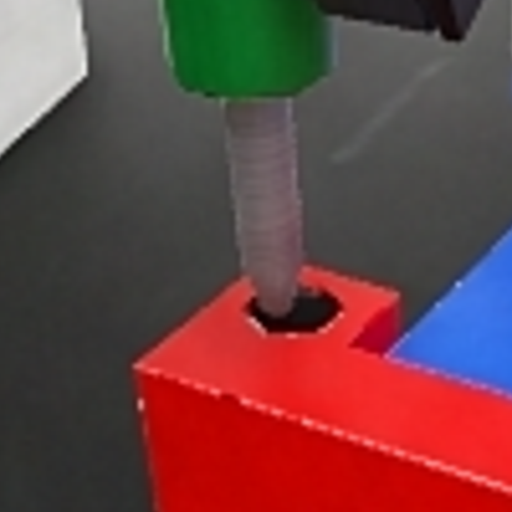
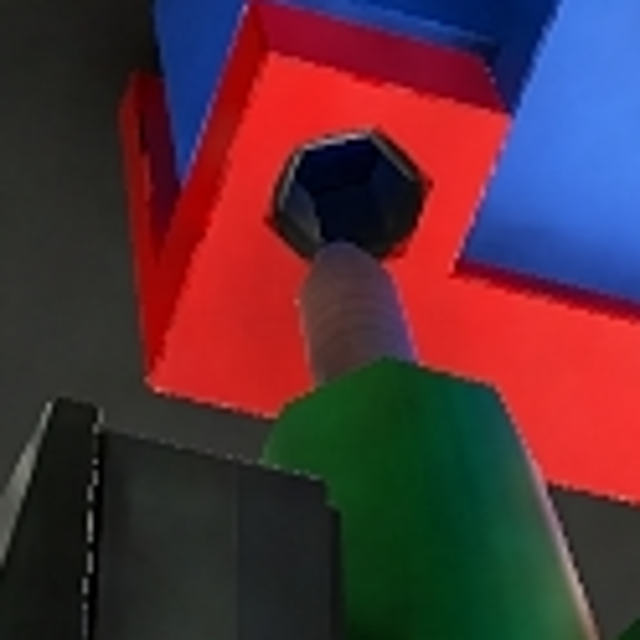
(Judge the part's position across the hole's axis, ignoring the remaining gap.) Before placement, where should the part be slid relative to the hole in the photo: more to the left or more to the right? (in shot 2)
It should be slid more to the right.

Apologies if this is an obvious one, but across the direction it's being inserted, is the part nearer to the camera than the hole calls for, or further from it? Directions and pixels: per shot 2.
further

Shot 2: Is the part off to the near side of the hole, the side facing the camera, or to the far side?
far

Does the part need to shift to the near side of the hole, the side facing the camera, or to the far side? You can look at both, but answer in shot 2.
near
